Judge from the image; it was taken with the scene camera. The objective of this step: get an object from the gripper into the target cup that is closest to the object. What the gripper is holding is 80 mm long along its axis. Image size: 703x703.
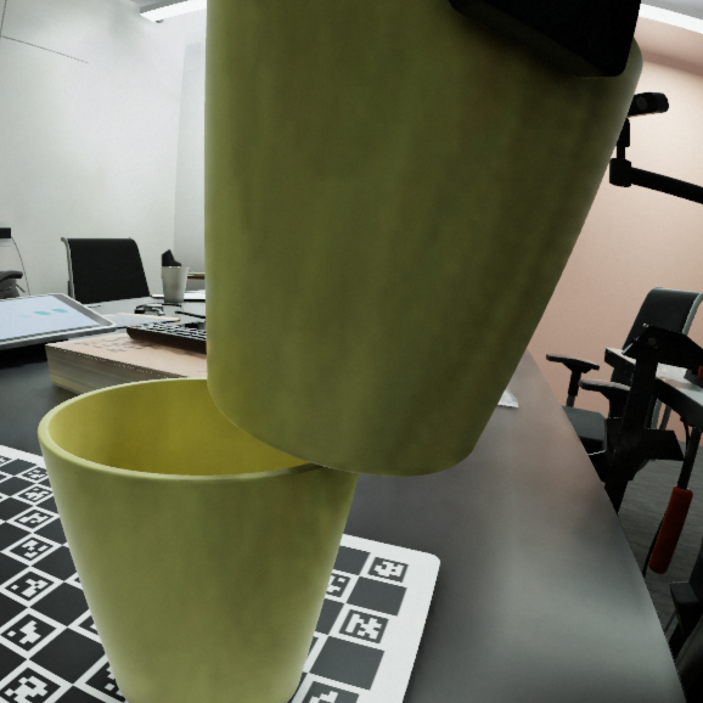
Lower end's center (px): [343, 403]
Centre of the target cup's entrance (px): [203, 413]
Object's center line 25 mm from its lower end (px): [369, 290]
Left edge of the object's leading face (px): [208, 383]
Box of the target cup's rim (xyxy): [48, 379, 357, 474]
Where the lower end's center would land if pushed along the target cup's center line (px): [340, 434]
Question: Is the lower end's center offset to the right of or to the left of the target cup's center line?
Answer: Right
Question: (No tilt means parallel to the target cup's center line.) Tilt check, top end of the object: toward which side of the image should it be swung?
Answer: Left
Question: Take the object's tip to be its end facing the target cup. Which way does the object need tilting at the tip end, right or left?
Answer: Right
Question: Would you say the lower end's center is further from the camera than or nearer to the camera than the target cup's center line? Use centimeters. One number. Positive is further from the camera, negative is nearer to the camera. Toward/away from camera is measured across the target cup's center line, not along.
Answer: -1.10
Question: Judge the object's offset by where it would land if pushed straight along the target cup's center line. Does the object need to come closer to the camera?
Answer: No.
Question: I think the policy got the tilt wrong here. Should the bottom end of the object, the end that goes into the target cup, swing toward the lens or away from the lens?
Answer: toward
